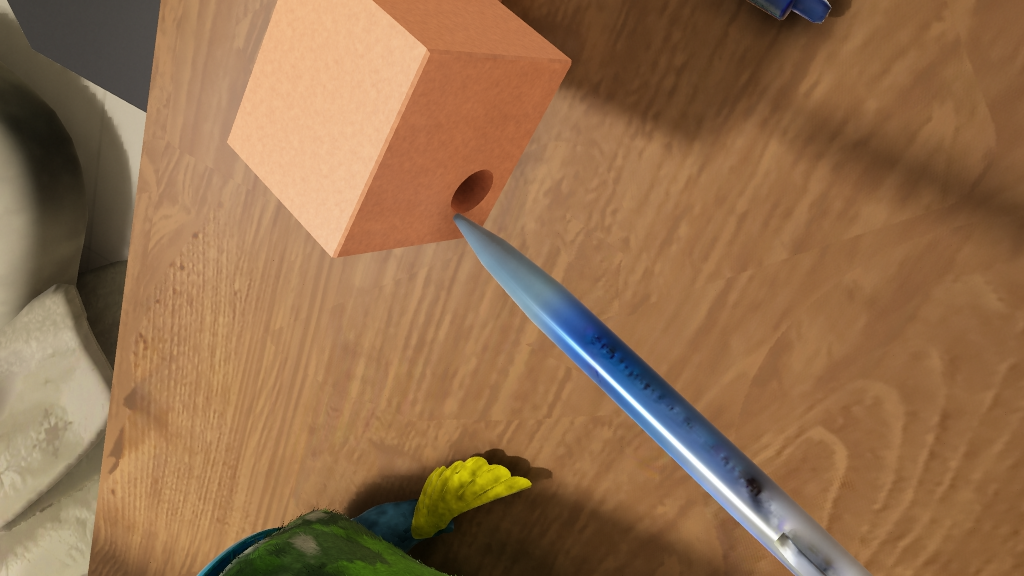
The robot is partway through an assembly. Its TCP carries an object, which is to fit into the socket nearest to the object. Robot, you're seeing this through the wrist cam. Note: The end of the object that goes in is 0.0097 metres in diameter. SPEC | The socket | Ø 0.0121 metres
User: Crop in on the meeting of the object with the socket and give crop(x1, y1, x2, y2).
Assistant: crop(340, 150, 530, 340)
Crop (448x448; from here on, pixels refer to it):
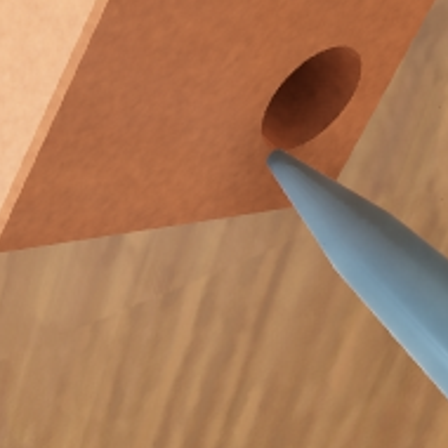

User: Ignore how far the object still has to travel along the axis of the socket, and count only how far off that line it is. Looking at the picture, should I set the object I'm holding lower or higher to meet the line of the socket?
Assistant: higher

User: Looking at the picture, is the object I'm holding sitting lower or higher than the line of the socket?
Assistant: lower

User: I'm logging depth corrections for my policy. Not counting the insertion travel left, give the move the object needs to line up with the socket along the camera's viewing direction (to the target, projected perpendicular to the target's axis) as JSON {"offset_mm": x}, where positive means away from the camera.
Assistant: {"offset_mm": 1.8}

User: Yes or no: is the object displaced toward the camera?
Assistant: Yes

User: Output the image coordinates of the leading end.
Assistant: [274, 157]

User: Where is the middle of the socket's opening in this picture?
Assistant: [312, 98]

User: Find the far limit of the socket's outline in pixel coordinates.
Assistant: [333, 121]

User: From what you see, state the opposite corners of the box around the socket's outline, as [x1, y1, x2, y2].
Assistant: [261, 45, 361, 150]

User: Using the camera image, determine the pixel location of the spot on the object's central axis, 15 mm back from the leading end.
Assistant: [379, 257]

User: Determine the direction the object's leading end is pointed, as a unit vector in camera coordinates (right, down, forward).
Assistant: [-0.65, -0.63, 0.42]

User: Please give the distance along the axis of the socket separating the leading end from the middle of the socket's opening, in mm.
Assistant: 2.4

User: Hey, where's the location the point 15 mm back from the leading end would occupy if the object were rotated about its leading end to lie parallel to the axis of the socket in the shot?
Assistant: [379, 259]

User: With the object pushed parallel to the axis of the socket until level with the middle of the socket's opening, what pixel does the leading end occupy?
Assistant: [258, 141]
